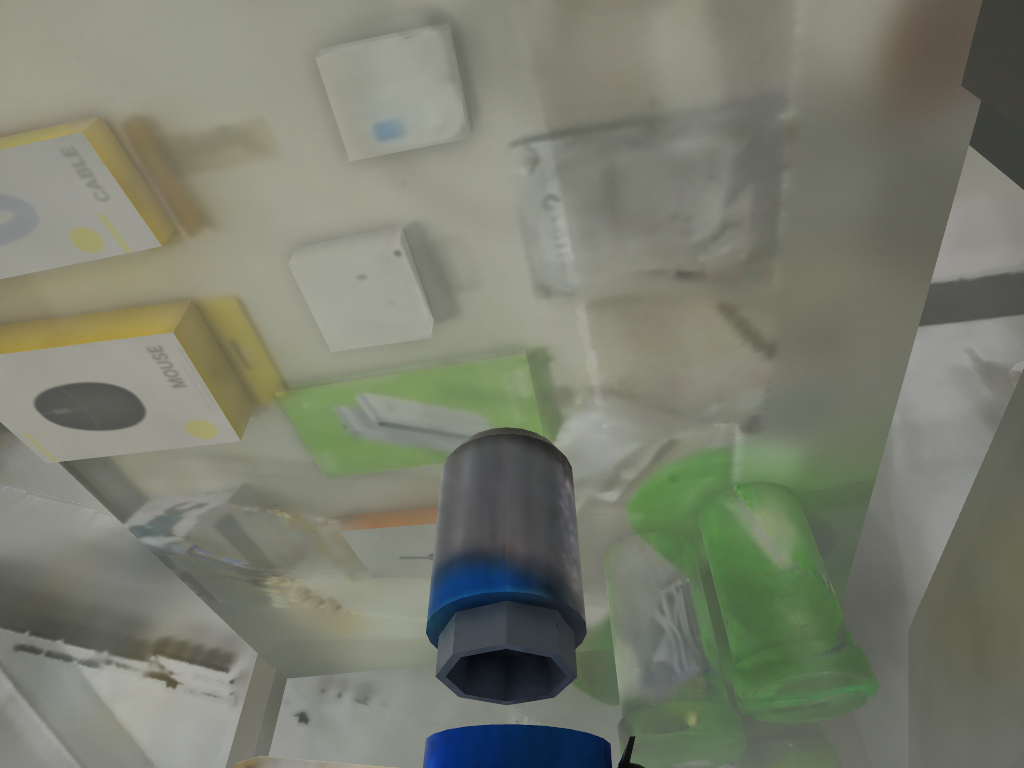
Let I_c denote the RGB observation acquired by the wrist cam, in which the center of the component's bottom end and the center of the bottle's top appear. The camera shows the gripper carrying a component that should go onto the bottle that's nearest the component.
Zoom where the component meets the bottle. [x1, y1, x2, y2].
[390, 448, 710, 768]
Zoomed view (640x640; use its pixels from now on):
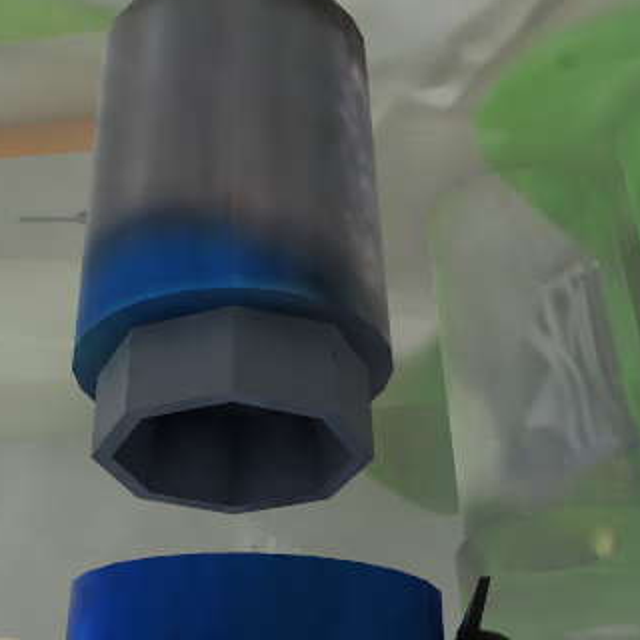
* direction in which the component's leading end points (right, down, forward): [0.02, -0.77, 0.64]
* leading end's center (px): x=255, y=596
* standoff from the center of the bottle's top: 9 mm
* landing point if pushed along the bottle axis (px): x=254, y=470

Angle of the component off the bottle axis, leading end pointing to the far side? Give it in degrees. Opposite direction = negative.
-7

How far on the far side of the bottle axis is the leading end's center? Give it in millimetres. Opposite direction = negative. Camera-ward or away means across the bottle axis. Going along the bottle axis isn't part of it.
2

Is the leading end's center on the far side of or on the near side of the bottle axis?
far side
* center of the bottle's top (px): x=231, y=458

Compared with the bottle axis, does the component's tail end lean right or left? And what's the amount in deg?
1° left
